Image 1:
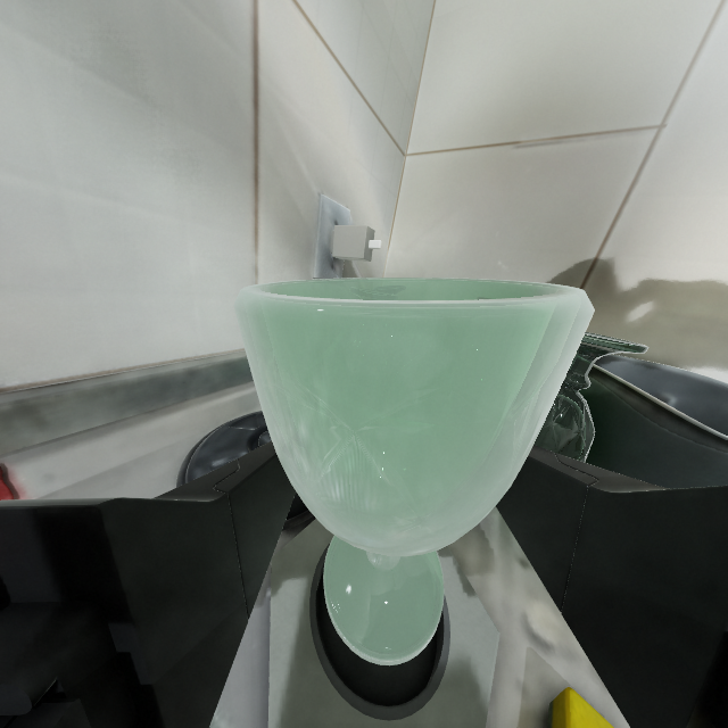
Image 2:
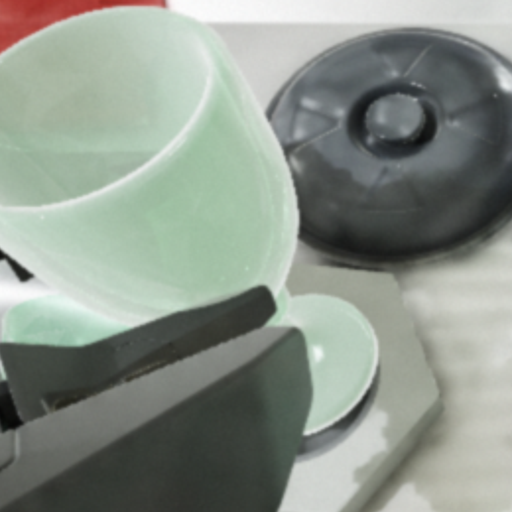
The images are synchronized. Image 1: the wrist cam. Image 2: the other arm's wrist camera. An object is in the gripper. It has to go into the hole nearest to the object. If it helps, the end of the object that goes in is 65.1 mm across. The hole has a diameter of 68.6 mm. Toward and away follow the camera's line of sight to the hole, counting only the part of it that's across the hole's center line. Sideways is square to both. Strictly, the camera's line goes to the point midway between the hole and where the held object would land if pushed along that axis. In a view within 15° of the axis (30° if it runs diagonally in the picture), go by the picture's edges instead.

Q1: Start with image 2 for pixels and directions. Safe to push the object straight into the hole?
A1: No. Swing the object's rear end 8° right and 7° down in the image, pivoting on its bottom. Shift the object 6 mm left and 3 mm down in the image. Then slide it straight in.
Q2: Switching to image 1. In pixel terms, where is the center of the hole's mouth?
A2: [379, 592]
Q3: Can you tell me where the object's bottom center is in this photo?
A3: [382, 570]
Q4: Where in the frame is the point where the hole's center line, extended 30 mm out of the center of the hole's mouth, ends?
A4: [391, 559]
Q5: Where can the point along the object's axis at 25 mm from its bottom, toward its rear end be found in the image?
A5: [383, 544]
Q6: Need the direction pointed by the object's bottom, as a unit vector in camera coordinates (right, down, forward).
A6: [0.01, 0.92, 0.40]
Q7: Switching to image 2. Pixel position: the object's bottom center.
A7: [302, 366]
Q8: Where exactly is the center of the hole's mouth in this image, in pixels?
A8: [291, 379]
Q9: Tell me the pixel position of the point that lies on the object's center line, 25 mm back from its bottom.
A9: [276, 336]
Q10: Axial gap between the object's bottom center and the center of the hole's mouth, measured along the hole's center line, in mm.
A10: 7 mm
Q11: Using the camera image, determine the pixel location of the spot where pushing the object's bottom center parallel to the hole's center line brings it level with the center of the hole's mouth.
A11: [306, 372]
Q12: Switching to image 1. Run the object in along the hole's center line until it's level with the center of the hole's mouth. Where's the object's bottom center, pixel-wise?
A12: [380, 577]
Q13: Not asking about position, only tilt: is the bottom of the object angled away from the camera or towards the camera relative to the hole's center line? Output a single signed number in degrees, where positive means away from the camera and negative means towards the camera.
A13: +7
